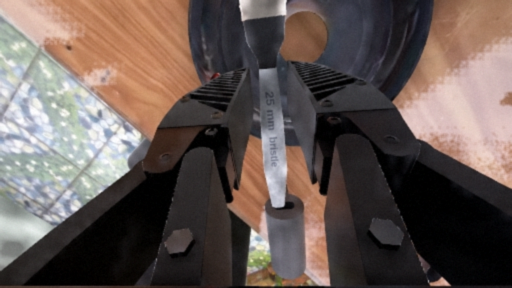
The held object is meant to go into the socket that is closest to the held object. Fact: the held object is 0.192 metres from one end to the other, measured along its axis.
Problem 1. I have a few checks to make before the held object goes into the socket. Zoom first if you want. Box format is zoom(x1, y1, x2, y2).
zoom(210, 140, 340, 270)
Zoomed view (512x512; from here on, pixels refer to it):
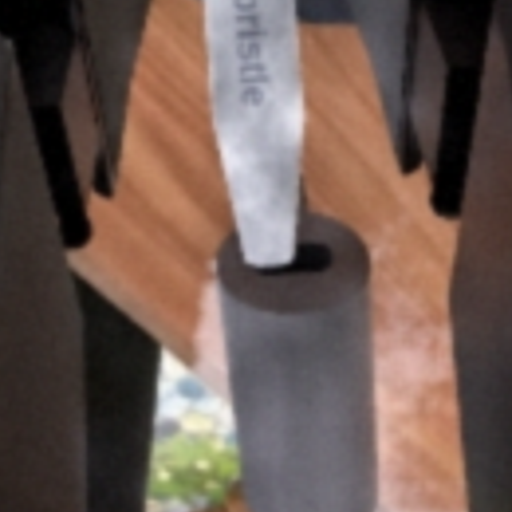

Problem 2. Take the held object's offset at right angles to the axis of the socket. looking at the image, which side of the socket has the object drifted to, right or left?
left

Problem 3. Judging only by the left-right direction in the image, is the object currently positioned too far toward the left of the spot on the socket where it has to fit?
Yes

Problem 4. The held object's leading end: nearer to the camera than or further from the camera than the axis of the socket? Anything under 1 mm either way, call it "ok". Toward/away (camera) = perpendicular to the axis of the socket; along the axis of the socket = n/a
nearer

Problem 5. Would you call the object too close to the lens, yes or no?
Yes

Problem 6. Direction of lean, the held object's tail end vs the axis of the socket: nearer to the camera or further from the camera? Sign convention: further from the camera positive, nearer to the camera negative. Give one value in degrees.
-1.8

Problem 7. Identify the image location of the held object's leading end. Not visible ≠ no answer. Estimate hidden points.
[268, 254]

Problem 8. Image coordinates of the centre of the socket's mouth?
[291, 258]

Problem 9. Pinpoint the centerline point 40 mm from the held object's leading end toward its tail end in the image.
[254, 64]

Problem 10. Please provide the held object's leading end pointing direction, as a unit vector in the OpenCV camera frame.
[0.11, 0.90, 0.43]

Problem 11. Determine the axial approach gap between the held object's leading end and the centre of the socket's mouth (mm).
7.3 mm

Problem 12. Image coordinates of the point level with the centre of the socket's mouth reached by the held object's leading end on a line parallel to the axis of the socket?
[271, 285]
